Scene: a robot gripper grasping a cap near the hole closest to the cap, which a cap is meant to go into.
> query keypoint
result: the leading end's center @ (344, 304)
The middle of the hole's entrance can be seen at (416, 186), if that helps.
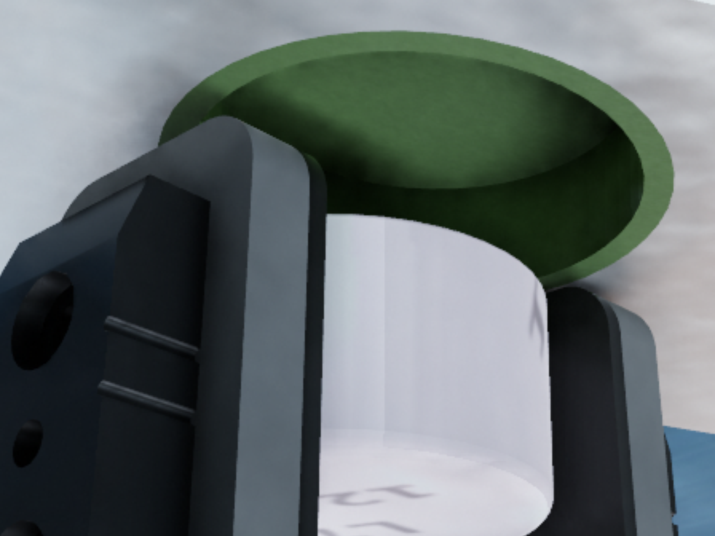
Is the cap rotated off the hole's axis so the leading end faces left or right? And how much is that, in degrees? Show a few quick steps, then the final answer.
Leading end at (344, 304)
10 mm back along its center line: (340, 423)
If it were straight, that would be at (334, 421)
The difference has a component of 5.8 px right
At about 13.12 px/mm, that's 5.8 / 13.12 = 0.4 mm
Its rear end leans asin(0.4 / 10) = 2° that way, so its leading end points left
Answer: Left, 2 degrees
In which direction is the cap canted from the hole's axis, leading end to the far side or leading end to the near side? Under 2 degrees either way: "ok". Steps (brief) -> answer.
If it were straight, the cap would be seen about 63° from end-on
It's seen about 66° from end-on
Its rear end leans 66 - 63 = 3° to the far side, so its leading end points to the near side
Answer: Near side
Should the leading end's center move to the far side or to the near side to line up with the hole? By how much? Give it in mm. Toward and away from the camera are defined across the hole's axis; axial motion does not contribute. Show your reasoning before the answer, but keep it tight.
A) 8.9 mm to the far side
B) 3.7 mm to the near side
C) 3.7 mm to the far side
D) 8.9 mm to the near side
Leading end at (344, 304), hole at (416, 186)
Gap along the axis ≈ 6.0 mm
Pushed straight in, it lands at (349, 238)
Its miss has a component of 57.1 px to the far side
Scale that way ≈ 6.38 px/mm
Offset = 57.1 / 6.38 = 8.9 mm
Answer: D
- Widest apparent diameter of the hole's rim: 457 px
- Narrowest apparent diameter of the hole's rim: 238 px
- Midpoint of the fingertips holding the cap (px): (374, 333)
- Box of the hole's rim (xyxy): [187, 51, 644, 291]
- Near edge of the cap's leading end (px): (347, 212)
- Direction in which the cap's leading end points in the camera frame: [0.00, -0.89, 0.46]
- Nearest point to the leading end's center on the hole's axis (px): (412, 254)
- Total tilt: 4 degrees
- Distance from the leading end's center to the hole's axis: 10.2 mm
